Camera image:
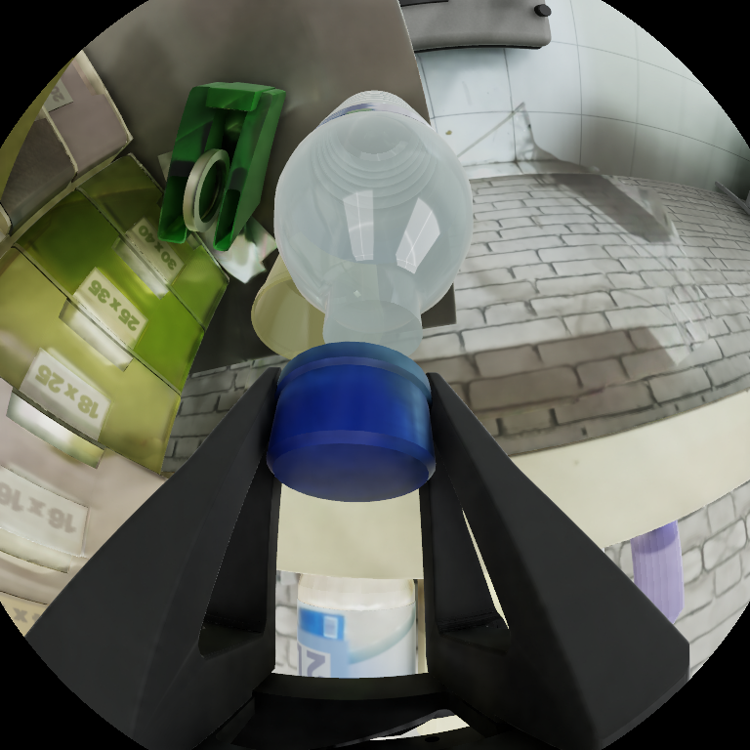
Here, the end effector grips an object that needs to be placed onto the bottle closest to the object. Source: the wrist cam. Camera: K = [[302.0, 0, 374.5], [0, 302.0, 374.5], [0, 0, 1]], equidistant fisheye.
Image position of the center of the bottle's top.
[372, 336]
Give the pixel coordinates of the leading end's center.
[353, 398]
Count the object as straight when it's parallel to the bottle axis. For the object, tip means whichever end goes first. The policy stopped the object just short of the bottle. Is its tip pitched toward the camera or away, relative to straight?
Its tip is pitched away from the camera.
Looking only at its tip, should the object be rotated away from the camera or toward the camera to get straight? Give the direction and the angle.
Toward the camera, 8°
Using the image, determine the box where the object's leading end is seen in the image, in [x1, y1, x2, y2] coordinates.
[278, 341, 430, 436]
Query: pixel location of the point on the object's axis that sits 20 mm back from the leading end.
[350, 479]
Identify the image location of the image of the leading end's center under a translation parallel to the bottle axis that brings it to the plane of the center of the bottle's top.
[356, 340]
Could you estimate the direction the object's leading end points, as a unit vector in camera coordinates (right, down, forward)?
[-0.01, -0.75, 0.66]
